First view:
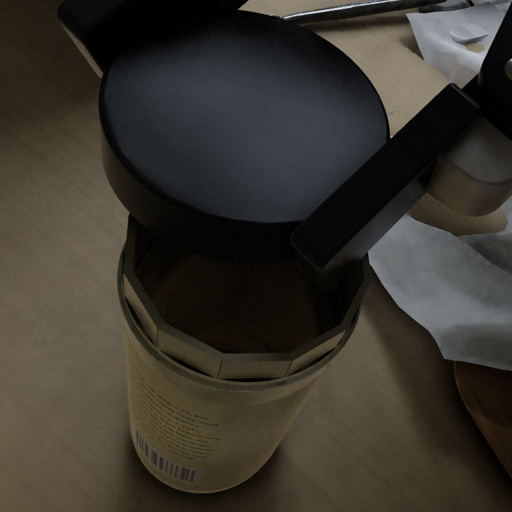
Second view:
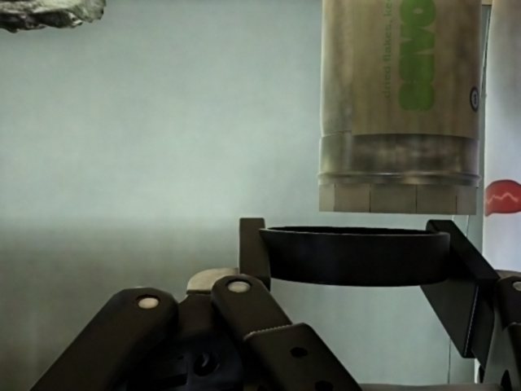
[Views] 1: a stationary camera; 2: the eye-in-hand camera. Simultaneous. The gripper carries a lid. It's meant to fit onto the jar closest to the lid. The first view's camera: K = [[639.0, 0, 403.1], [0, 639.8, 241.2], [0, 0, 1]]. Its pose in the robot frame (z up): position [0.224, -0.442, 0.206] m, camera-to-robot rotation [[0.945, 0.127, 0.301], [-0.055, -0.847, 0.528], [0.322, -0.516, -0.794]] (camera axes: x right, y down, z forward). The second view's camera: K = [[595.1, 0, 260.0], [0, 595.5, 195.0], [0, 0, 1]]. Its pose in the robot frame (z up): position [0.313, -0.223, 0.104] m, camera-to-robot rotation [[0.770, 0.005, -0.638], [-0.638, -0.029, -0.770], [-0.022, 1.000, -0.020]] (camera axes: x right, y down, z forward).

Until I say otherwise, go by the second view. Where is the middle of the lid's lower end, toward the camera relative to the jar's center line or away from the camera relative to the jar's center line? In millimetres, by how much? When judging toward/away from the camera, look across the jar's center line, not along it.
14.7 mm toward
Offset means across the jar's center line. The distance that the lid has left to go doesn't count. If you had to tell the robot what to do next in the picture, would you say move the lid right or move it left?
I'd say move it right.
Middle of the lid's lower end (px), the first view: (247, 149)
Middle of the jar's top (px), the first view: (255, 248)
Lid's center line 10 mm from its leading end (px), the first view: (254, 113)
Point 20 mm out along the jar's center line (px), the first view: (272, 183)
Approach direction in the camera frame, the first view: [-0.32, 0.52, 0.79]
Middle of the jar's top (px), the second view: (395, 213)
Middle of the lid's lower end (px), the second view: (351, 230)
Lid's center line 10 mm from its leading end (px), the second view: (351, 267)
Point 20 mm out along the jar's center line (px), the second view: (394, 282)
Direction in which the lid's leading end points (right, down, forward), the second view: [0.02, -1.00, 0.01]
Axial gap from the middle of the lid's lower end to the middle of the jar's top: 4.8 mm
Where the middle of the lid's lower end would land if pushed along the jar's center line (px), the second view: (352, 212)
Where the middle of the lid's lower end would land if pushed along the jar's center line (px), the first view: (243, 164)
